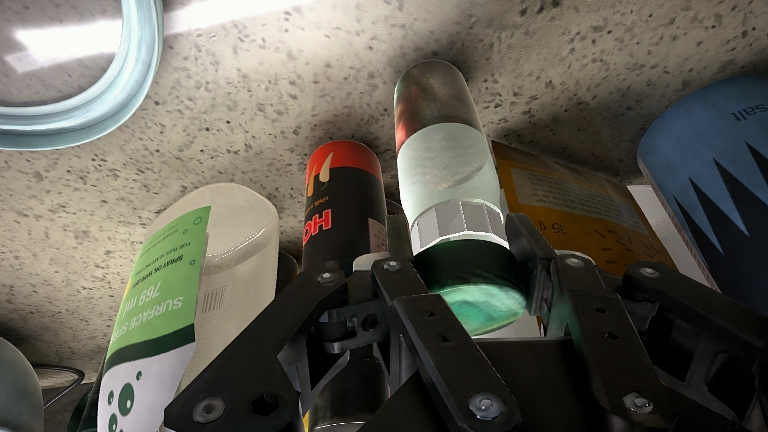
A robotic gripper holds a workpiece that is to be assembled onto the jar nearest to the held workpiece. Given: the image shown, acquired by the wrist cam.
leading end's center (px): x=459, y=271
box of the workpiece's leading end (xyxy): [403, 237, 516, 298]
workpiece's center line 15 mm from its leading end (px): x=465, y=308
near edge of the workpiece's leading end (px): x=452, y=238
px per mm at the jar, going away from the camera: 1.4
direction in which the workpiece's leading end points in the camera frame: [-0.03, -0.78, 0.62]

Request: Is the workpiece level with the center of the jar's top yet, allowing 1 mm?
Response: no
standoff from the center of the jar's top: 6.2 mm
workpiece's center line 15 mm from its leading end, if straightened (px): x=466, y=308
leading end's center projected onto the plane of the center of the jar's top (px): x=456, y=256

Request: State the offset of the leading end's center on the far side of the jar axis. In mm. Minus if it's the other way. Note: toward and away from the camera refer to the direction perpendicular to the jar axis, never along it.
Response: -2.7

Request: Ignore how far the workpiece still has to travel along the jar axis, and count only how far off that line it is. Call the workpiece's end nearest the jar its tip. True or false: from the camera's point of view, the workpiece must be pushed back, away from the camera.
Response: True

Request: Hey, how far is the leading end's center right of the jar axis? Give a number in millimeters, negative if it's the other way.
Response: -1.8

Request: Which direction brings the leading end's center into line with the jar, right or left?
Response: right
